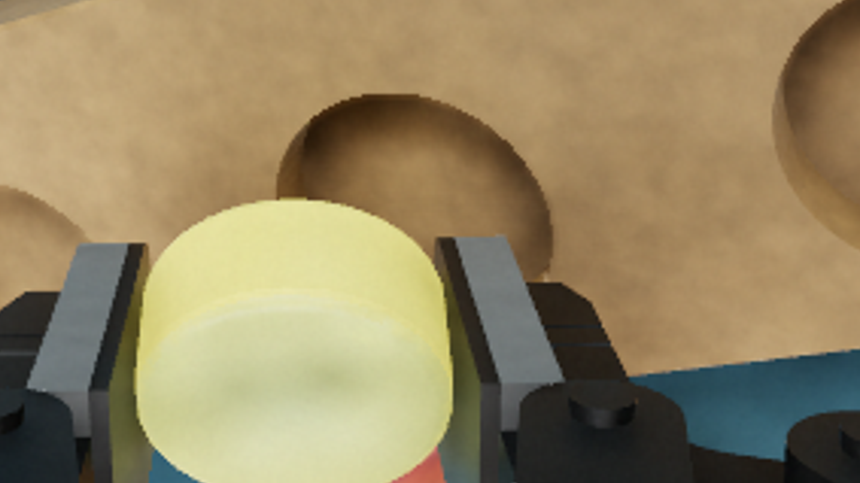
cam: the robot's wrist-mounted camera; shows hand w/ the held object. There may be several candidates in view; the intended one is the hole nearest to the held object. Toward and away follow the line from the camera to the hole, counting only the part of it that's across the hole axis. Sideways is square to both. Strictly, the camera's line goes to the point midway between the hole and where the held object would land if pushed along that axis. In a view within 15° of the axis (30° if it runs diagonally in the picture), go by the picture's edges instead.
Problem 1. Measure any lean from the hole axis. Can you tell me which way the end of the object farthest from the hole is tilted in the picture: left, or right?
Right
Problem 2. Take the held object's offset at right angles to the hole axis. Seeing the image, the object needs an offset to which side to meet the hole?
The right
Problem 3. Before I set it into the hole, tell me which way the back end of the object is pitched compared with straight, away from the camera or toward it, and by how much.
Away from the camera by 2.7°
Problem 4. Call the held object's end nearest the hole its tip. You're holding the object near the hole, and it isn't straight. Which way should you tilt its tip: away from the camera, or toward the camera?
away
